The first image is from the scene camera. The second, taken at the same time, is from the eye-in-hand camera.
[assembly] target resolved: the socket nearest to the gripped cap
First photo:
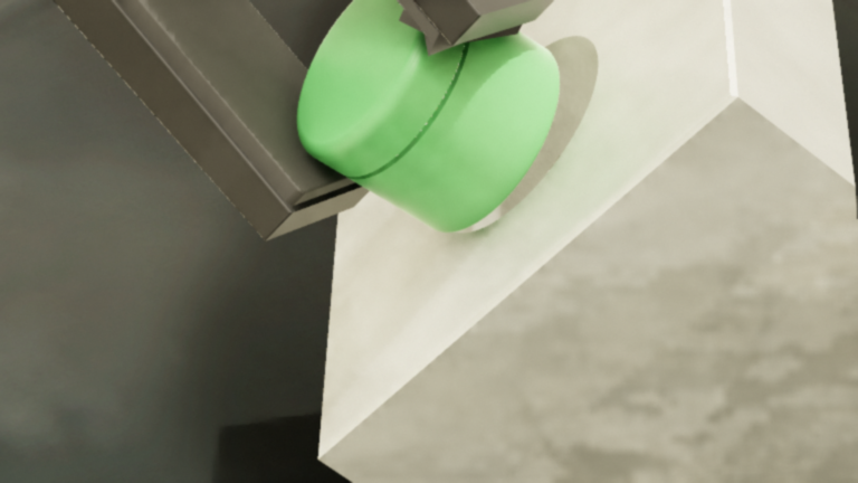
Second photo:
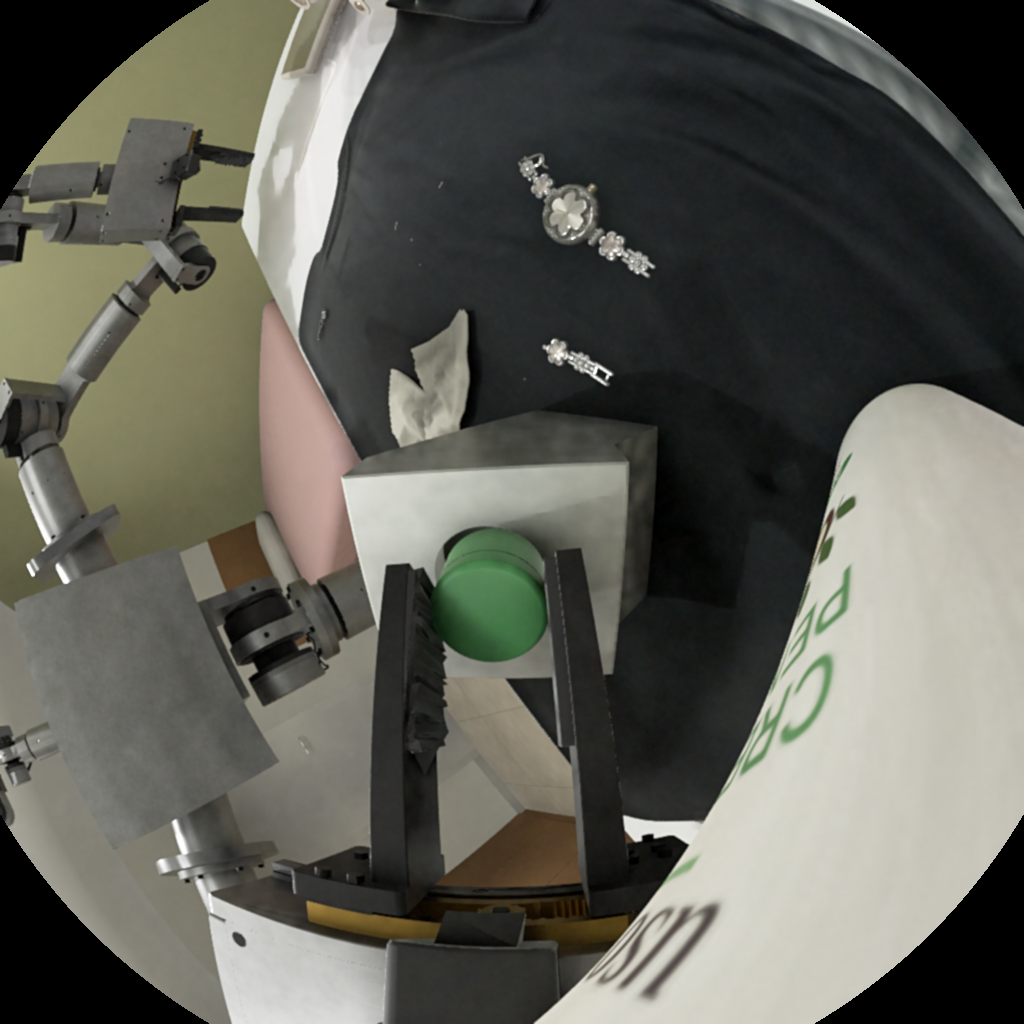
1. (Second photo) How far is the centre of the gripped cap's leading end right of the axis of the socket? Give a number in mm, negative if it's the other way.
2.4
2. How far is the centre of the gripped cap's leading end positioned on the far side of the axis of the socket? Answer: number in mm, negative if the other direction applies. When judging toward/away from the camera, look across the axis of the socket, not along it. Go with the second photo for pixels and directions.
-2.1
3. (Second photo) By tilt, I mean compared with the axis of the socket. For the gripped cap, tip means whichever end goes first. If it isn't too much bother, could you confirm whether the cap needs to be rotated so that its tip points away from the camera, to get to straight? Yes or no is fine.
No
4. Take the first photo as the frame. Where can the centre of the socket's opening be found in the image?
[518, 133]
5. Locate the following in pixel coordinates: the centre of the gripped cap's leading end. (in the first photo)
[490, 139]
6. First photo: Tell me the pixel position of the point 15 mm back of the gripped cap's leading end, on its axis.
[414, 91]
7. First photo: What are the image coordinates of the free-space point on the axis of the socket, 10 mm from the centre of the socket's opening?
[468, 97]
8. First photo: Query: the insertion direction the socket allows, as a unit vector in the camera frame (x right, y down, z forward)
[0.75, 0.53, 0.39]
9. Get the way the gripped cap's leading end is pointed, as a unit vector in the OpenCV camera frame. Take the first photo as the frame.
[0.76, 0.46, 0.46]
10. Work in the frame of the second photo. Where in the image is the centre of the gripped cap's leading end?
[494, 576]
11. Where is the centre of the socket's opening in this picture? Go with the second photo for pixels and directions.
[487, 575]
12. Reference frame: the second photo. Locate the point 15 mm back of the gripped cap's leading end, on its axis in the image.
[491, 598]
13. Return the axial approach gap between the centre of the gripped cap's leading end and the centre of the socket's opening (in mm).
3.1
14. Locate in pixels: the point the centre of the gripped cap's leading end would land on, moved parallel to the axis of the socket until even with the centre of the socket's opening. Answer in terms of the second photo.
[495, 571]
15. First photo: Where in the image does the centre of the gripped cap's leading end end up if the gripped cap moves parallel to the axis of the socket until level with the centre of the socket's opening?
[505, 150]
